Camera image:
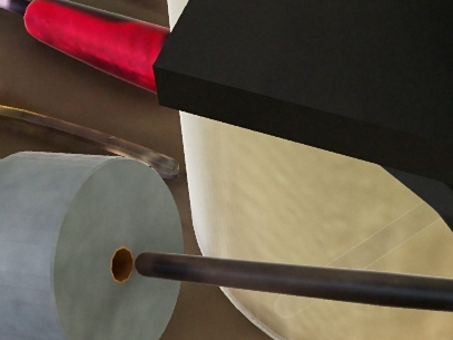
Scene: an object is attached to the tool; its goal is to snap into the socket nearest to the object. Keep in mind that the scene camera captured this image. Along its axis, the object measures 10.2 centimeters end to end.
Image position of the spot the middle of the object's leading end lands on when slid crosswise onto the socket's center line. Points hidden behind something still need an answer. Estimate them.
(126, 265)
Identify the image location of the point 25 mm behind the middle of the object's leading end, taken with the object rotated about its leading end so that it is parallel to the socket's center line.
(245, 275)
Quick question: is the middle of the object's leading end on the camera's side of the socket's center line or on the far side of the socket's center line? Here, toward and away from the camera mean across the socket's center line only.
Far side
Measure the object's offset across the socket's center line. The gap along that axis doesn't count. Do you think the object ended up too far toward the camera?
No
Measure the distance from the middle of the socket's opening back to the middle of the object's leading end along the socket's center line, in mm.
1
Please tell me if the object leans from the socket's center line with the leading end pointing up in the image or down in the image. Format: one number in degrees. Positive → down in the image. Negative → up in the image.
+1
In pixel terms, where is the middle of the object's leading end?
(137, 263)
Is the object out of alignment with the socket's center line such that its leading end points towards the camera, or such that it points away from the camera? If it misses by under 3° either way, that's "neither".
neither
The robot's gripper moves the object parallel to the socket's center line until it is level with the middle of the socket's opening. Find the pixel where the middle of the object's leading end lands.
(132, 262)
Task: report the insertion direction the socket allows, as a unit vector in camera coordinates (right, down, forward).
[-0.79, -0.08, 0.60]
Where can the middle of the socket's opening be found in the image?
(122, 264)
